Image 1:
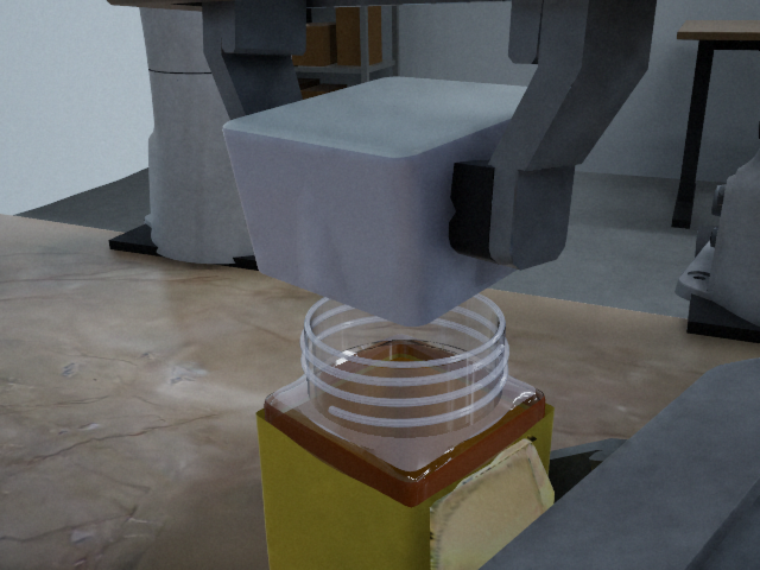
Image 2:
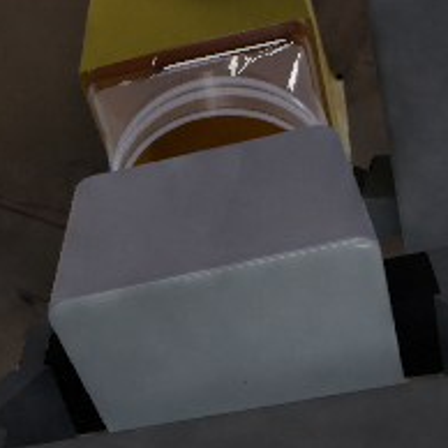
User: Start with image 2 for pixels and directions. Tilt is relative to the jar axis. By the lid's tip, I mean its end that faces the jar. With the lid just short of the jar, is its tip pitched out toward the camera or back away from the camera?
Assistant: Out toward the camera

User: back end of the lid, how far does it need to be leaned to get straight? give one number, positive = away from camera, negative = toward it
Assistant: -5°
